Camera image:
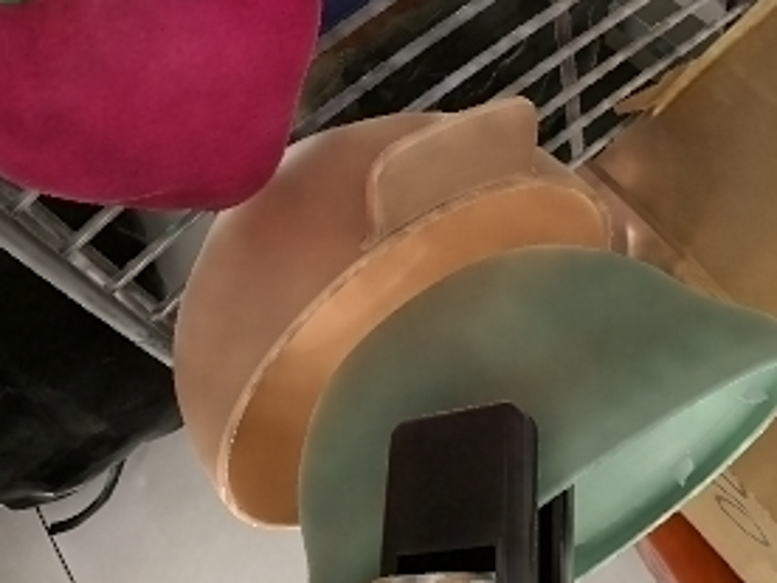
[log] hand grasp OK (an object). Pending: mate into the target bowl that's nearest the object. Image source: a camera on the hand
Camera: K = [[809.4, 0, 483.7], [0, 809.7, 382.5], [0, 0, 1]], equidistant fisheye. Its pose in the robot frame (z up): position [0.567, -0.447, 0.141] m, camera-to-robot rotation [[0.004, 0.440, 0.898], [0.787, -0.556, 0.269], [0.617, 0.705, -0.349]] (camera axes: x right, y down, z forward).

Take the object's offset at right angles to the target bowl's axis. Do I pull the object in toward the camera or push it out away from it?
Push it out away from the camera, 11.2 mm.
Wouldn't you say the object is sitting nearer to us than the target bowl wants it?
Yes
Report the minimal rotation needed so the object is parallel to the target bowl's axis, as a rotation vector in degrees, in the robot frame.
[-6, -1, 0]
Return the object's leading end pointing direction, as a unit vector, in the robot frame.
[-0.01, 0.10, -1.00]
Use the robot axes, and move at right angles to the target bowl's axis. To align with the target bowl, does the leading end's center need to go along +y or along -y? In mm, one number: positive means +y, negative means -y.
-2.8
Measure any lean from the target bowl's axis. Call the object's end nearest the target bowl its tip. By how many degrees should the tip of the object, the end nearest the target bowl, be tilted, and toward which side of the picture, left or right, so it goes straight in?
5.5° to the left
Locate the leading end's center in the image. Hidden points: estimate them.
(456, 362)
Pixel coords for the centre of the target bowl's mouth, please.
(433, 373)
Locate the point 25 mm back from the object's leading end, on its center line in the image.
(516, 447)
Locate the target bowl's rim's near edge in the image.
(349, 281)
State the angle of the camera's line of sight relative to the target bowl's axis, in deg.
66.7 deg
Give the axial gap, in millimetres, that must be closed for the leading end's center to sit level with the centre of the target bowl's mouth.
6.7 mm
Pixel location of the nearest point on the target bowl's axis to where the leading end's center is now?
(449, 392)
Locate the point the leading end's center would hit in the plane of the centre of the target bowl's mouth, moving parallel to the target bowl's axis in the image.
(439, 343)
